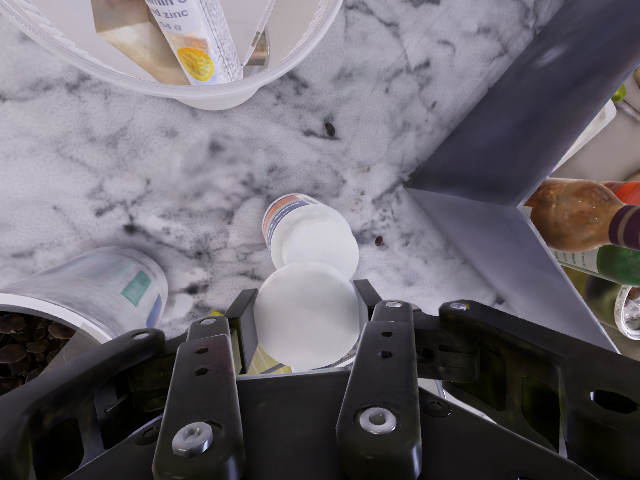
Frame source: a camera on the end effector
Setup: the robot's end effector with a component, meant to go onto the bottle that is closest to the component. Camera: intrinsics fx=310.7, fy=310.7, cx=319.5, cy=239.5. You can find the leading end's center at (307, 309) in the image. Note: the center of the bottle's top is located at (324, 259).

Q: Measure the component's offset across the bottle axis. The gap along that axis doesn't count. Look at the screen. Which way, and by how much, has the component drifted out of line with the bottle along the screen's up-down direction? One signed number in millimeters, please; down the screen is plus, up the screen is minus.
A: +13.5 mm

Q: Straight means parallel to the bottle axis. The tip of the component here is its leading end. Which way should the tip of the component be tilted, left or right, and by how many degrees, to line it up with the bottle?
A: Left, 13 degrees

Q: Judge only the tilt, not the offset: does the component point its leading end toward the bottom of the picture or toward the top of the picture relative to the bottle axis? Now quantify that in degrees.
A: 0°
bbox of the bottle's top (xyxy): [286, 221, 359, 294]
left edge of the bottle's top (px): (286, 262)
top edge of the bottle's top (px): (324, 221)
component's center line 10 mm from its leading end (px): (307, 321)
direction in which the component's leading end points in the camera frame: [-0.02, -0.25, 0.97]
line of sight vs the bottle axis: 24°
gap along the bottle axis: 29.4 mm
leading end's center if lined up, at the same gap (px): (341, 278)
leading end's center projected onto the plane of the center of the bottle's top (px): (295, 285)
